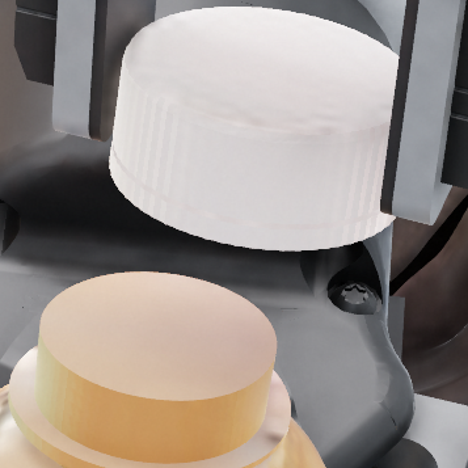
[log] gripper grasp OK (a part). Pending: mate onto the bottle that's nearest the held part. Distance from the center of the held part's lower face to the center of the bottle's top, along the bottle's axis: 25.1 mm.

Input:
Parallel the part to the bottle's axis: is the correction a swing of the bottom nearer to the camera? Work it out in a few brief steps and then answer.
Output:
Bottom at (255, 182)
10 mm back along its center line: (265, 114)
If it were straight, that would be at (264, 116)
The difference has a component of 2.4 px further from the camera
At about 3.73 px/mm, that's 2.4 / 3.73 = 0.6 mm
Its top leans asin(0.6 / 10) = 3° that way, so its bottom points nearer to the camera
Final answer: No
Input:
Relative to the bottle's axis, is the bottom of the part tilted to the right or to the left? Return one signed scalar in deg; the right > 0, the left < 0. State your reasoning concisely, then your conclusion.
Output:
Bottom at (255, 182)
10 mm back along its center line: (265, 114)
If it were straight, that would be at (264, 116)
The difference has a component of 1.2 px to the right
At about 7.7 px/mm, that's 1.2 / 7.7 = 0.2 mm
Its top leans asin(0.2 / 10) = 1° that way, so its bottom points to the left
Final answer: -1
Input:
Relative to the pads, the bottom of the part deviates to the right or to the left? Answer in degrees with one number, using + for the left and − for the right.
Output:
0
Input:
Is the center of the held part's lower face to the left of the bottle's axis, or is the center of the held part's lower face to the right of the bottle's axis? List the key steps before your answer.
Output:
Bottom at (255, 182), bottle at (159, 334)
Gap along the axis ≈ 25.1 mm
Pushed straight on, it lands at (234, 342)
Its miss has a component of 75.1 px to the right
Scale that way ≈ 7.46 px/mm
Offset = 75.1 / 7.46 = 10.1 mm
Final answer: Right
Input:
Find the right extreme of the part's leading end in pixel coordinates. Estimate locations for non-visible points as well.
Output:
(401, 202)
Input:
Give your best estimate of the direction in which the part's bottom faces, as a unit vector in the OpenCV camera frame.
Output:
[-0.10, 0.88, 0.46]
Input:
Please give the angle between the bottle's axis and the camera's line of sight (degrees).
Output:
58
